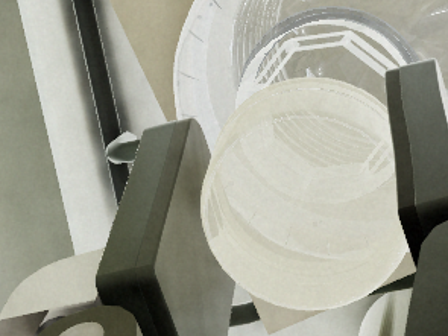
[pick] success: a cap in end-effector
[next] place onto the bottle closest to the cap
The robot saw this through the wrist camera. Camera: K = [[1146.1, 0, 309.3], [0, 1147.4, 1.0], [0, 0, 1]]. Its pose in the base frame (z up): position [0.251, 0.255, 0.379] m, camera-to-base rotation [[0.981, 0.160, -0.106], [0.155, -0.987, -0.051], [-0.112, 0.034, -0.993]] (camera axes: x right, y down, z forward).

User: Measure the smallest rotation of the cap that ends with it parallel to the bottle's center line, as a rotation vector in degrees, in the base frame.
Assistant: [-10, -4, 0]
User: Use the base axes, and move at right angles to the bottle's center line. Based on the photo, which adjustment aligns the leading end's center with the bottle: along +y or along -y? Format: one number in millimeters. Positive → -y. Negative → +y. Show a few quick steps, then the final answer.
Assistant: Move right ≈ 1.2 mm, along [0.99, 0.16, 0.00]
Move down in the image ≈ -7.9 mm, along [0.16, -0.99, 0.00]
y: 1.2 × 0.16 + -7.9 × -0.99 = 8.0 mm
So: -8.0
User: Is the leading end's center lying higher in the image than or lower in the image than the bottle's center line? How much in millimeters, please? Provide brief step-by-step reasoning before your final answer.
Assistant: Leading end at (313, 176), bottle at (324, 113)
Gap along the axis ≈ 4.1 mm
Pushed straight on, it lands at (316, 170)
Its miss has a component of 57.5 px down in the image
Scale that way ≈ 7.25 px/mm
Offset = 57.5 / 7.25 = 7.9 mm
So: lower, 7.9 mm
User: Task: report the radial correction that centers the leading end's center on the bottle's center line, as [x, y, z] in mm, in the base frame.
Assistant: [-0.1, 8.0, 0.0]
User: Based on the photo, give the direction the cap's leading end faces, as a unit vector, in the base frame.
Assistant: [-0.08, 0.17, -0.98]
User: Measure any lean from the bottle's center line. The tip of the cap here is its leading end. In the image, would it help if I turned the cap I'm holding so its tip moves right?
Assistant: Yes
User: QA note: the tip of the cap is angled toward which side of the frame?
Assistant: Left
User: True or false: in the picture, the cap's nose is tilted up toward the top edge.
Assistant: True
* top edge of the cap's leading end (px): (311, 76)
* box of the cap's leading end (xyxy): [211, 77, 416, 271]
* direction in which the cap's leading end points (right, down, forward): [0.06, -0.21, 0.98]
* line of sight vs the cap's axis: 21°
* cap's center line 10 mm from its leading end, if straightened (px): (304, 190)
